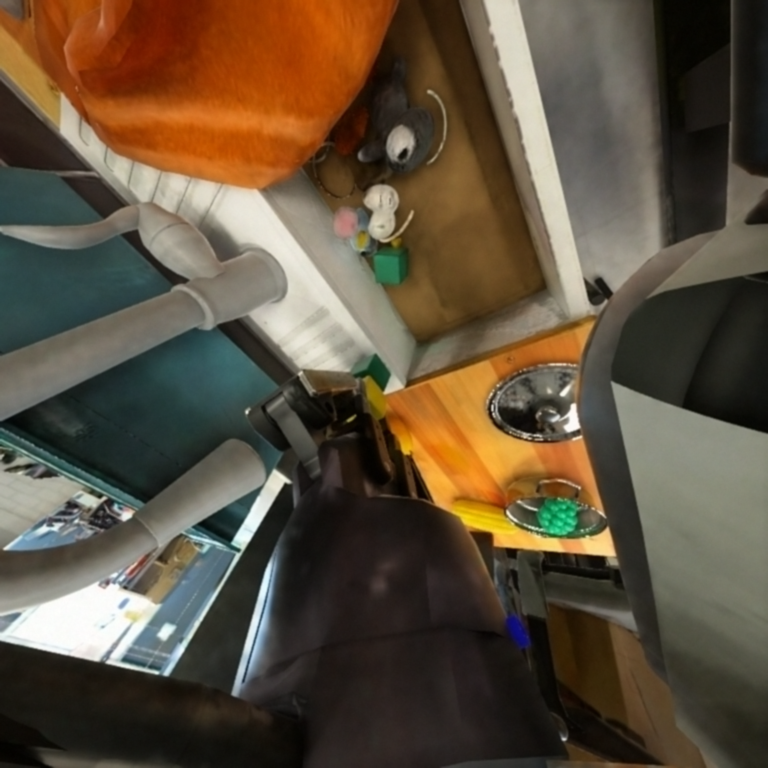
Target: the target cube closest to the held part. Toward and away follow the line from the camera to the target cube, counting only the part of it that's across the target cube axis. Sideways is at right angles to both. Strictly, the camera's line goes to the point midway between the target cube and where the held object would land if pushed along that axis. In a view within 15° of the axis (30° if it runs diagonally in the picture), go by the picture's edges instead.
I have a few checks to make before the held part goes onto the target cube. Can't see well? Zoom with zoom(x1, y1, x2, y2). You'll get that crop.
zoom(310, 340, 410, 440)
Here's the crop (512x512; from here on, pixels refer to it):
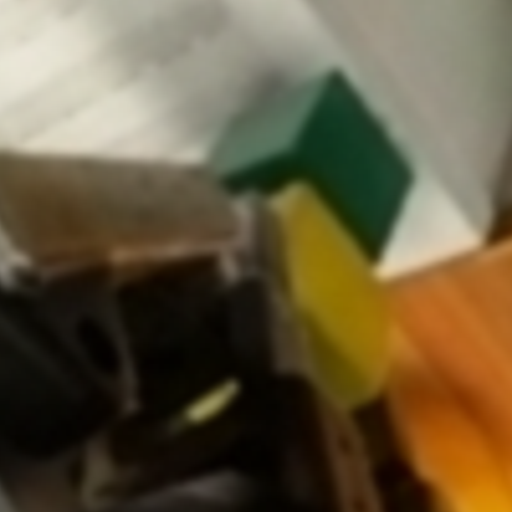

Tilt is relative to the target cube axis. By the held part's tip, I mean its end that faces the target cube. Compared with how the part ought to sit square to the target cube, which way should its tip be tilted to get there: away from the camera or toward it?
Toward it

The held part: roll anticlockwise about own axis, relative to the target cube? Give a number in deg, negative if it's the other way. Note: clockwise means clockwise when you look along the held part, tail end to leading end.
+1

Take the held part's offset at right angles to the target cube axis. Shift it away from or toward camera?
Away

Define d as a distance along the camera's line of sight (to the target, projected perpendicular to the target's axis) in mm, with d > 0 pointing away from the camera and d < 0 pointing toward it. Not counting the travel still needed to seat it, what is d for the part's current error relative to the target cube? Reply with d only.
-3.4

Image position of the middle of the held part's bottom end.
(285, 274)

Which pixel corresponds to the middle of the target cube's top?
(277, 235)

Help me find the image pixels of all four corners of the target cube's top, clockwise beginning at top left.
(173, 199), (291, 152), (382, 272), (264, 309)

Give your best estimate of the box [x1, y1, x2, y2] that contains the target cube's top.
[173, 152, 382, 309]

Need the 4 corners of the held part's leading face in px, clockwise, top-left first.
(169, 251), (306, 175), (399, 297), (266, 364)

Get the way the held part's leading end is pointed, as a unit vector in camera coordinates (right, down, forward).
[0.08, -0.52, 0.85]

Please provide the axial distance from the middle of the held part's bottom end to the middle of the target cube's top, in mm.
10.8 mm

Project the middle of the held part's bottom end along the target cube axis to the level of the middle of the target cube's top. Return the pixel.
(304, 236)
